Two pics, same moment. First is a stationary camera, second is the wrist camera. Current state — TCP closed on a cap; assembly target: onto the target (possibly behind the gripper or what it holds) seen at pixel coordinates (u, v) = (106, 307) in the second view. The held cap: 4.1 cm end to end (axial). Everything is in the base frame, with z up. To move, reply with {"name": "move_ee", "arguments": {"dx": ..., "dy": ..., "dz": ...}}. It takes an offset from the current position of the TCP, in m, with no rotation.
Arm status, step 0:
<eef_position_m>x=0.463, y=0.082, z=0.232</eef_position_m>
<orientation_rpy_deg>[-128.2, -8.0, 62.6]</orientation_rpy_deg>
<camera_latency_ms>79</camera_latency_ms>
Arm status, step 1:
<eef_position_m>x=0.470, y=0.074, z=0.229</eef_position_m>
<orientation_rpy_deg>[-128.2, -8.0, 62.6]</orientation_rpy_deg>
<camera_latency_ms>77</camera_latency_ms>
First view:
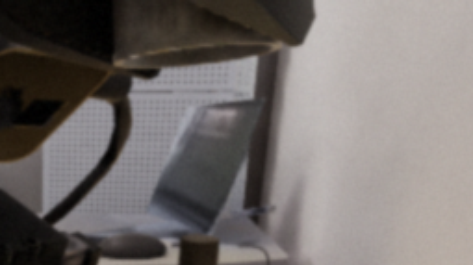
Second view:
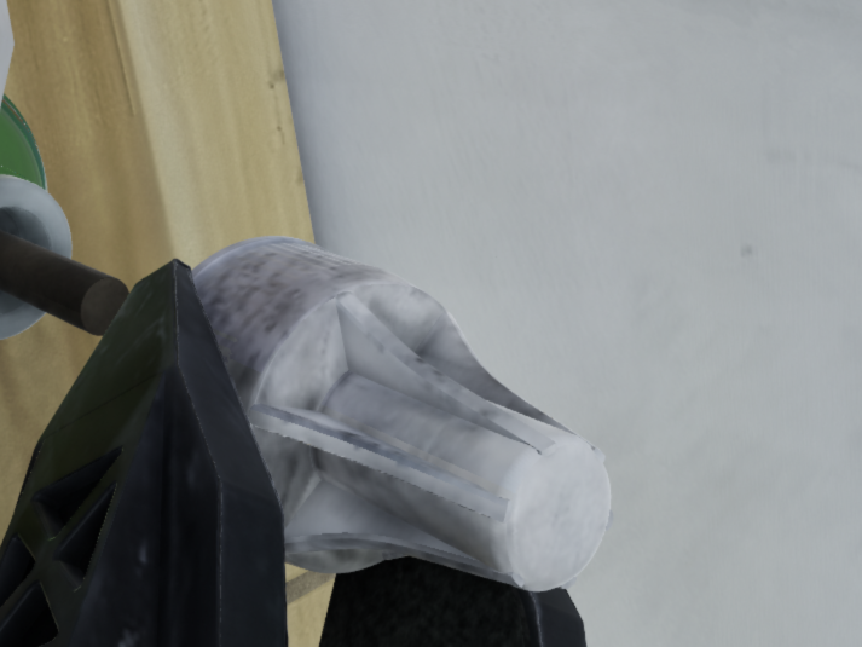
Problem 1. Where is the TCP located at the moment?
x=0.470, y=0.074, z=0.229

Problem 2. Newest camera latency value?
77 ms

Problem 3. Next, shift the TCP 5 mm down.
{"name": "move_ee", "arguments": {"dx": 0.000, "dy": 0.000, "dz": -0.005}}
